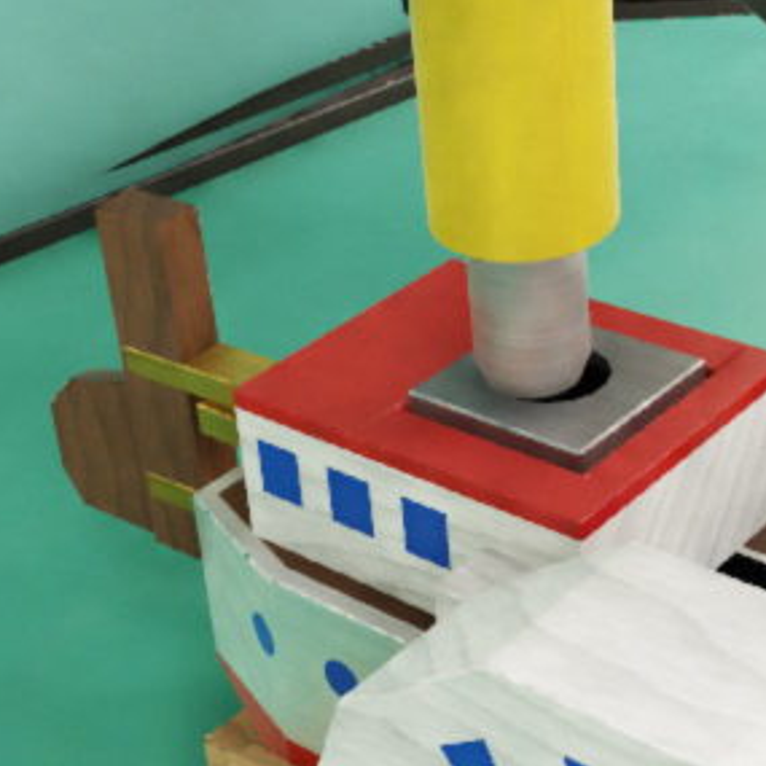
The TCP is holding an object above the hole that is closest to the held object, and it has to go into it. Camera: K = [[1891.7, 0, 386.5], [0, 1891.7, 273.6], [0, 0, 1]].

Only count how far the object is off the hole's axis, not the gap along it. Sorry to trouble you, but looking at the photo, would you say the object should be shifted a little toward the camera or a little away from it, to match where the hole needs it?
away

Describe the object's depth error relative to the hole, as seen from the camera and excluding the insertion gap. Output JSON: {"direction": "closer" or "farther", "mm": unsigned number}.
{"direction": "closer", "mm": 2.2}

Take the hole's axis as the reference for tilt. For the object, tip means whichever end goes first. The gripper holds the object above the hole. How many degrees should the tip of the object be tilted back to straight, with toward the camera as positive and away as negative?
+3°

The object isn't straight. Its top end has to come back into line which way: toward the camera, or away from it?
away

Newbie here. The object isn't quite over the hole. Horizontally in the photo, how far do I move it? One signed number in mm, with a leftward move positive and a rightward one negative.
-2.1 mm

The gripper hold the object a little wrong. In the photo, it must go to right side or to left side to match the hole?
Right side
